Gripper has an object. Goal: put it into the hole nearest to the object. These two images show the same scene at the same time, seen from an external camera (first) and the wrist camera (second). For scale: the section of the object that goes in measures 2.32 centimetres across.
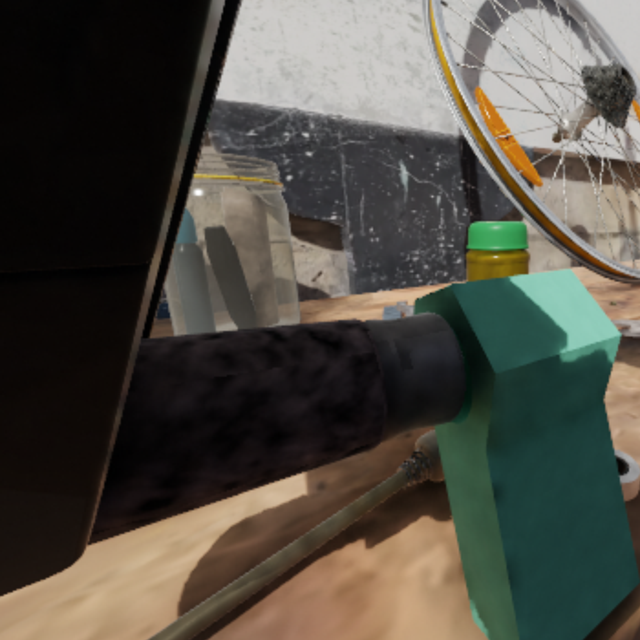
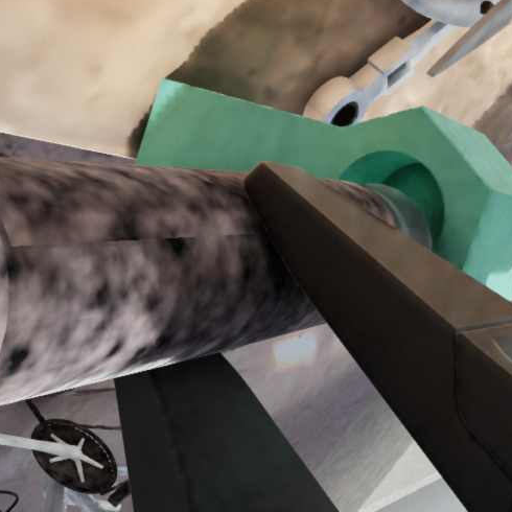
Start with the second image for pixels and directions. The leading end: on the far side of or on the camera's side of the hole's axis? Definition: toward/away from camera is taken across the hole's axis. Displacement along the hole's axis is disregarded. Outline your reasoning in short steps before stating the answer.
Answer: The second image: leading end at [375, 244], hole at [384, 213]
The first image: leading end at [439, 365], hole at [444, 370]
Let g be the gap along the axis, d the offset away from the second image's camera, and s the offset downward in the second image
s ≈ 6.1 mm
In the second image it looks 0.5 mm out along the axis: 0.42 g + 0.91 d - 0.04 s = 0.5
In the first image it looks 0.8 mm out along the axis: 0.91 g - 0.03 d - 0.42 s = 0.8
Solving: g = 3.7 mm, d = -0.9 mm
So: camera's side
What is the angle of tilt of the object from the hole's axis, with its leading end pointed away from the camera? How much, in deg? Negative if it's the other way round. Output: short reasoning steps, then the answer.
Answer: Leading end at [375, 244]
50 mm back along its center line: [225, 256]
If it were straight, that would be at [218, 228]
The difference has a component of 9.6 px towards the camera
At about 6.16 px/mm, that's 9.6 / 6.16 = 1.6 mm
Its rear end leans asin(1.6 / 50) = 2° that way, so its leading end points away from the camera
So: 2
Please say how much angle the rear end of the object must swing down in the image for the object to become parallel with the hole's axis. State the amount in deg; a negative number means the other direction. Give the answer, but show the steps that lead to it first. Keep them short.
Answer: Leading end at [375, 244]
50 mm back along its center line: [225, 256]
If it were straight, that would be at [218, 228]
The difference has a component of 26.5 px down in the image
At about 7.45 px/mm, that's 26.5 / 7.45 = 3.6 mm
Its rear end leans asin(3.6 / 50) = 4° that way, so its leading end points up in the image
So: -4
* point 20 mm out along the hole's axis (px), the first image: [355, 395]
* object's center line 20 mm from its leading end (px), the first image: [340, 387]
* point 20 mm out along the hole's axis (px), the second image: [334, 204]
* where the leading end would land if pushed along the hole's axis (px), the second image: [384, 245]
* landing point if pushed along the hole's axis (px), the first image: [454, 361]
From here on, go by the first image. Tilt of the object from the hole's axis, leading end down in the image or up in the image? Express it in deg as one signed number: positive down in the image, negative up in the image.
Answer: 2
